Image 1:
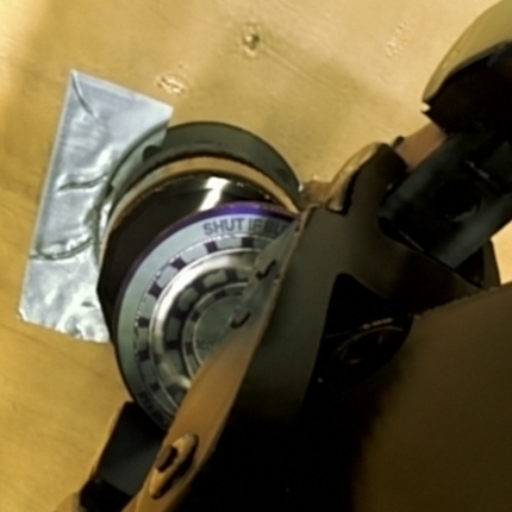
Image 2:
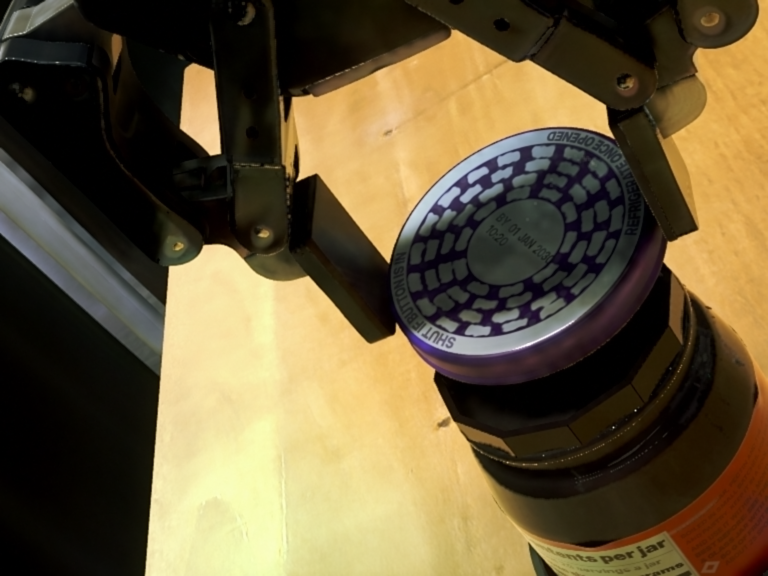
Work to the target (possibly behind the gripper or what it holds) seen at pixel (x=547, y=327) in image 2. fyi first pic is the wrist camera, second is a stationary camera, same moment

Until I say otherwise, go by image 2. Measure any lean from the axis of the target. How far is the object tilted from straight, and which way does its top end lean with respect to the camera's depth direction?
8 degrees, top end toward the camera
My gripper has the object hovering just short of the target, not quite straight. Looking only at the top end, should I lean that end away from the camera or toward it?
Away from the camera.
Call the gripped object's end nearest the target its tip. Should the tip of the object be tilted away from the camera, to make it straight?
No
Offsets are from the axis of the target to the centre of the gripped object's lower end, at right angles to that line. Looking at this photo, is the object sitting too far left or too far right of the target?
It's sitting too far right.
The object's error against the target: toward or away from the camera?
Away
